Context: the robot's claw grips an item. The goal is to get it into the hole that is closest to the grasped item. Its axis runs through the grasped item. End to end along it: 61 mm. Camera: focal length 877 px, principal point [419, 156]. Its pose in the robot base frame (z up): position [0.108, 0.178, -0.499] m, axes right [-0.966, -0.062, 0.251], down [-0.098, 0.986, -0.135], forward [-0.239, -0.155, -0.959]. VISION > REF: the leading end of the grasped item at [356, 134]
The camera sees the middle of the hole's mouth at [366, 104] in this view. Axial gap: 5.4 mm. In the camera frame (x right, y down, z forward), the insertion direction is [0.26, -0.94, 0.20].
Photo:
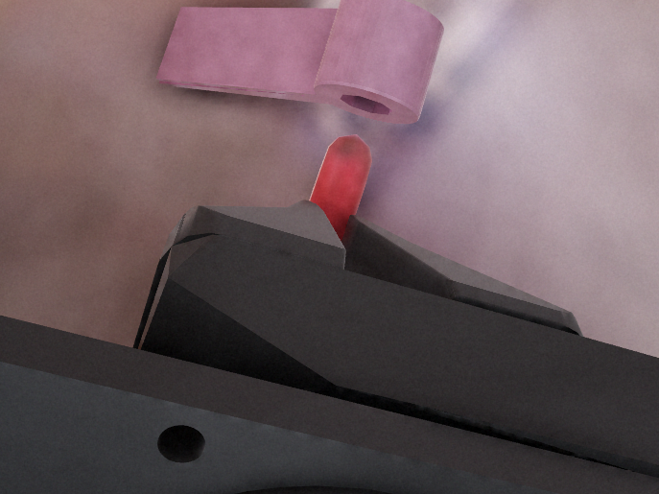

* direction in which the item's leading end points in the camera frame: [0.30, -0.95, -0.05]
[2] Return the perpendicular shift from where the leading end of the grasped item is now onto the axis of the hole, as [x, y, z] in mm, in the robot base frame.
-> [0.3, -0.1, 4.0]
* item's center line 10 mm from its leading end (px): [341, 181]
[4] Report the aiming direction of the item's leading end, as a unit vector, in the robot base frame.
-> [-0.19, -0.95, 0.25]
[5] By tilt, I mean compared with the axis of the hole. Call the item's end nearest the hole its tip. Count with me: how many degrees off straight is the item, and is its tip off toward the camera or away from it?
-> 15 degrees, toward the camera.
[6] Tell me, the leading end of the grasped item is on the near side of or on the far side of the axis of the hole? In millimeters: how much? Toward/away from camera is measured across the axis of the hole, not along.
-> 4 mm to the far side
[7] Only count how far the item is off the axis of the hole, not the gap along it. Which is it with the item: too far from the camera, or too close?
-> Too far from the camera, 4 mm.
